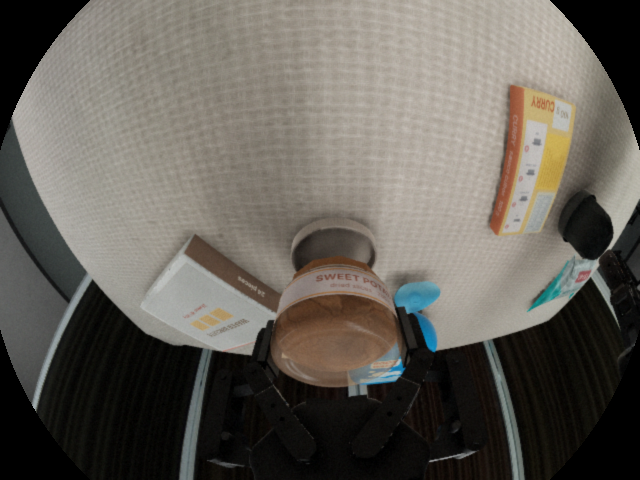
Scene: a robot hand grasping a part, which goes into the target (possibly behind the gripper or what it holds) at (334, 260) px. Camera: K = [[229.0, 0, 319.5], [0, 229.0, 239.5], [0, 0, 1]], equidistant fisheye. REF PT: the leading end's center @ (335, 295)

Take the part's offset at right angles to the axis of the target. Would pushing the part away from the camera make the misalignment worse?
No
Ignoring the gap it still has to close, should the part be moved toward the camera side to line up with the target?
No
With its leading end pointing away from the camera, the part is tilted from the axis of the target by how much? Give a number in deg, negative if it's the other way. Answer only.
13
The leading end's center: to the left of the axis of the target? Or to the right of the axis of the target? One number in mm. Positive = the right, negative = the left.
0
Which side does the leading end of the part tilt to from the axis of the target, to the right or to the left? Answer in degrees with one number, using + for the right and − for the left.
1
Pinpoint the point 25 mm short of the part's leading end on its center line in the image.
(335, 318)
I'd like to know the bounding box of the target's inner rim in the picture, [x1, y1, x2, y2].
[293, 228, 375, 285]
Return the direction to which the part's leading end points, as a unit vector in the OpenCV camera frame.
[0.04, -0.47, 0.88]
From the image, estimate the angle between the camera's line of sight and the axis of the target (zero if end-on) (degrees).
47°
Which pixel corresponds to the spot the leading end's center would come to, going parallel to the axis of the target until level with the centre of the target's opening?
(333, 258)
